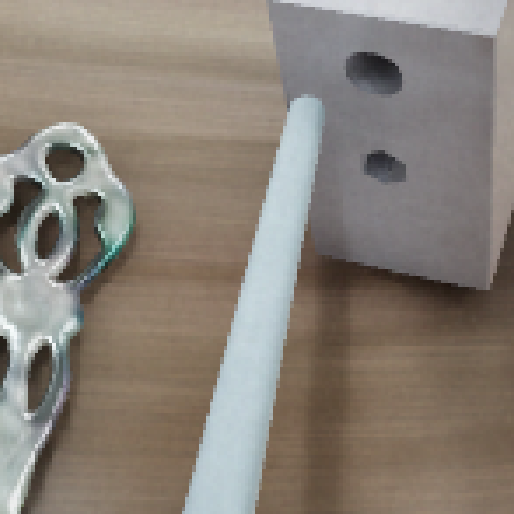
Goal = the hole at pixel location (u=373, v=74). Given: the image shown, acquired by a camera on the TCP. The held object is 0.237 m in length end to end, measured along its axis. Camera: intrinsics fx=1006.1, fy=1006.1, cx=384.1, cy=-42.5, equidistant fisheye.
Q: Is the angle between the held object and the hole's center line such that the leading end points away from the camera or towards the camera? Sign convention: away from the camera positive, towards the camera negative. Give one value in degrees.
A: 19

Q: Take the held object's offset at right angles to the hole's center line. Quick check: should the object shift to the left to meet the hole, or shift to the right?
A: It should shift to the right.

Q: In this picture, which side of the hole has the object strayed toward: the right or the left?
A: It has strayed toward the left.

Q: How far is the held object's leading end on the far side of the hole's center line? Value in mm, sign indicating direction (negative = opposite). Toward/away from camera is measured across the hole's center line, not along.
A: 4.9

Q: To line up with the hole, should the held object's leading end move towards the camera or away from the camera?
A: Towards

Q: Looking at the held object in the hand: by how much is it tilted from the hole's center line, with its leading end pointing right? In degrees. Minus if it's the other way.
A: -8

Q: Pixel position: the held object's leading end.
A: (308, 107)

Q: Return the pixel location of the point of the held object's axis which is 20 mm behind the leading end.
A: (284, 215)

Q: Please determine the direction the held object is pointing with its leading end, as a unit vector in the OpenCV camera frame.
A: [0.06, -0.42, 0.91]

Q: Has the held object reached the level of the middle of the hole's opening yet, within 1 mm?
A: No

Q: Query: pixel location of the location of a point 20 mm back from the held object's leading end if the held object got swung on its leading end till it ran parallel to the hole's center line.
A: (243, 242)

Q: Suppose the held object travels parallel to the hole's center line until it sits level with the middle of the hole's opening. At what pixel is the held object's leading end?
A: (321, 79)
